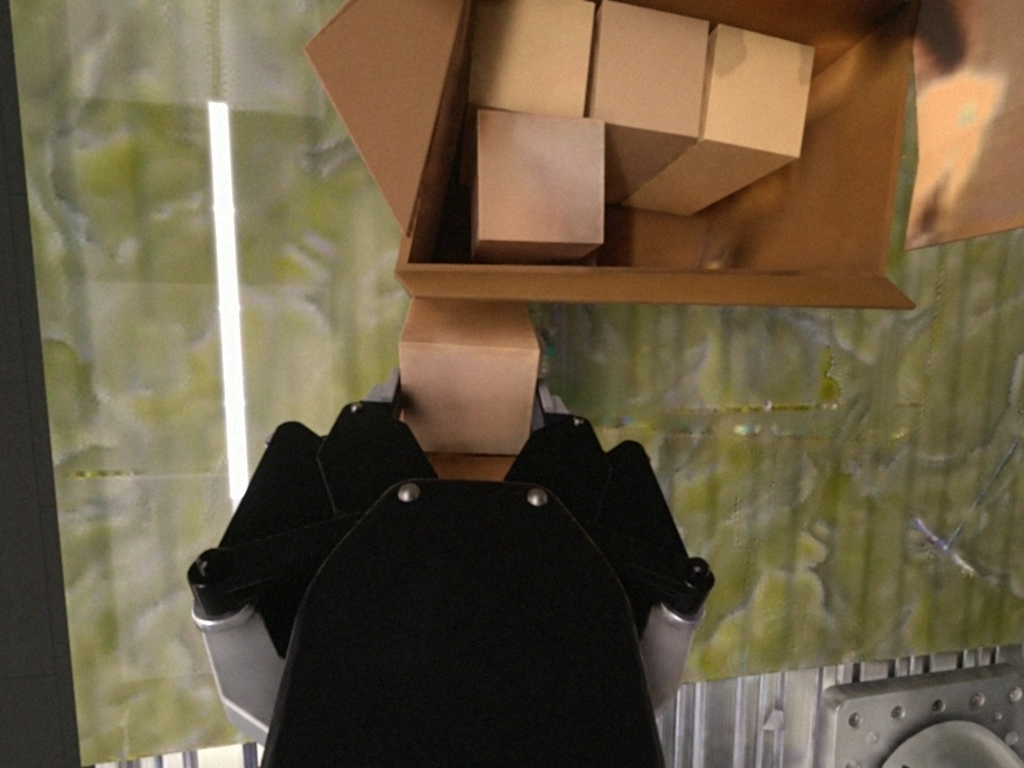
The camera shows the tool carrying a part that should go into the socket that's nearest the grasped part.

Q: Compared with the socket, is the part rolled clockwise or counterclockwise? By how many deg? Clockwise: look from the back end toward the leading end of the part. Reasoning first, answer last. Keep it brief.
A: Across its leading end, its midline runs from (412, 414) to (520, 417)
Matched to the socket, that would run from (411, 416) to (520, 415)
So it's rolled about 3° clockwise
Answer: clockwise, 3 degrees
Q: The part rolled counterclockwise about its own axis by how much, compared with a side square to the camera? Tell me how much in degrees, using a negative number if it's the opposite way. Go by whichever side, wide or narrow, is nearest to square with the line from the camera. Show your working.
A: Across its leading end, its midline runs from (412, 414) to (520, 417)
Square to the camera, that would run from (412, 413) to (521, 418)
So it's rolled about 1° counterclockwise
Answer: 1
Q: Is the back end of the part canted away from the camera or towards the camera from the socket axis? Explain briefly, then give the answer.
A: If it were straight, the part would be seen about 62° from end-on
It's seen about 53° from end-on
Its back end leans 62 - 53 = 9° towards the camera, so its leading end points away from the camera
Answer: towards
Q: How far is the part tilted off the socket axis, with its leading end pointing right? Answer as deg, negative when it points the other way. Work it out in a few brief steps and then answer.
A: Leading end at (467, 415)
50 mm back along its center line: (471, 330)
If it were straight, that would be at (472, 324)
The difference has a component of 0.5 px left
At about 2.12 px/mm, that's 0.5 / 2.12 = 0.2 mm
Its back end leans asin(0.2 / 50) = 0° that way
Answer: 0
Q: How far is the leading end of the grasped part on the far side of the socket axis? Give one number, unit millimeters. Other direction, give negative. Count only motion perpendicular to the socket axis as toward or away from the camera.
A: -4.9
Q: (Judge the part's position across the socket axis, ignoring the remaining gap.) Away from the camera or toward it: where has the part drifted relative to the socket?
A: Toward it
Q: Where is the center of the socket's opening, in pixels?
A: (467, 426)
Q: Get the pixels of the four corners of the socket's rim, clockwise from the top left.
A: (415, 400), (511, 402), (530, 457), (409, 457)
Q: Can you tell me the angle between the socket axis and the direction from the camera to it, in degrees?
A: 60 degrees
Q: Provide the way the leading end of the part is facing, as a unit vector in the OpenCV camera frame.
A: [-0.10, 0.84, 0.54]
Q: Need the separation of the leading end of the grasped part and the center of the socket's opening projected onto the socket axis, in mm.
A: 9.1 mm
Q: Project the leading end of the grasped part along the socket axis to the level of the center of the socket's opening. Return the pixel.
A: (466, 430)
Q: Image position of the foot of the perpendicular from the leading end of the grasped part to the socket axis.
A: (468, 411)
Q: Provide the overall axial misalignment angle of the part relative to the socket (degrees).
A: 9 degrees
